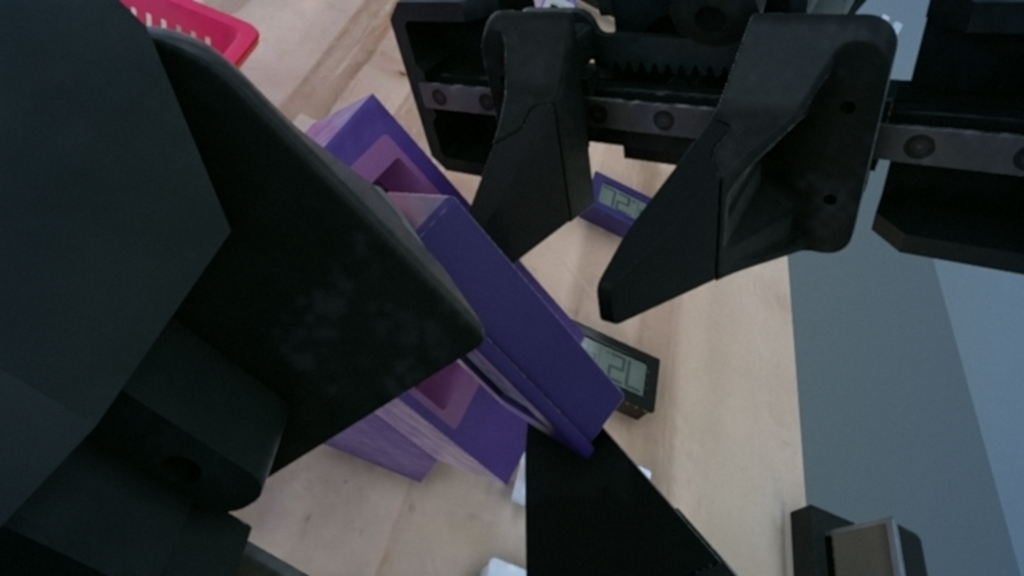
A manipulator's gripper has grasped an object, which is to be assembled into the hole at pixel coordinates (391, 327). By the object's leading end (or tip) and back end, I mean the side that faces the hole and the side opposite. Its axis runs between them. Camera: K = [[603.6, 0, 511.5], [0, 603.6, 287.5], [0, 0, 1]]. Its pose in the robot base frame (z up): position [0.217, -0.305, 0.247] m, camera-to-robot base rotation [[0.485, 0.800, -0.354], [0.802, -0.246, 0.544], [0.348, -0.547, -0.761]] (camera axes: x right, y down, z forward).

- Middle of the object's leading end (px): [449, 307]
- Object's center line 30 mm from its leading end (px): [520, 337]
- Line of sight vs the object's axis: 27°
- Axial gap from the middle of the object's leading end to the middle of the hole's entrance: 41.1 mm
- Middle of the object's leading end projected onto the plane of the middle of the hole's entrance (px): [361, 304]
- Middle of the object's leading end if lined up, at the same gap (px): [481, 335]
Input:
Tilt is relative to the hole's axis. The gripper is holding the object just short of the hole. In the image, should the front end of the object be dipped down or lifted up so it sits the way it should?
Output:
down
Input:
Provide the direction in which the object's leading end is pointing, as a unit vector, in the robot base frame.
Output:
[-0.67, 0.09, -0.74]
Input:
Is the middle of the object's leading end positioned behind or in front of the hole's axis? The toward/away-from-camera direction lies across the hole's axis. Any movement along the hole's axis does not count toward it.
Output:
In front
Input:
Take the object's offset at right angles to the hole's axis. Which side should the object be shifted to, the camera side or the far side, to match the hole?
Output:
The far side, 9.6 mm.
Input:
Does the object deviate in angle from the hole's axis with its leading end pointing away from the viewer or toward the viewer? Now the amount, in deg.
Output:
Away, 9°
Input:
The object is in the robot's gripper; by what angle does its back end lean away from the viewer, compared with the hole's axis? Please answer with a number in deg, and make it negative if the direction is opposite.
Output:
-9
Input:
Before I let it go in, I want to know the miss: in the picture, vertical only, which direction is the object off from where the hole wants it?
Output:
Up
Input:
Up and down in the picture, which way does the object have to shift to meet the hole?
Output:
Down
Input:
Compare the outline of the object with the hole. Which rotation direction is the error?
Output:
Clockwise
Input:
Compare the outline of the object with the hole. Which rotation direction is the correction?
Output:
Counterclockwise
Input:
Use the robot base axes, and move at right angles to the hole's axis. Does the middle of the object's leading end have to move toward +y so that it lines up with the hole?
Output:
Yes
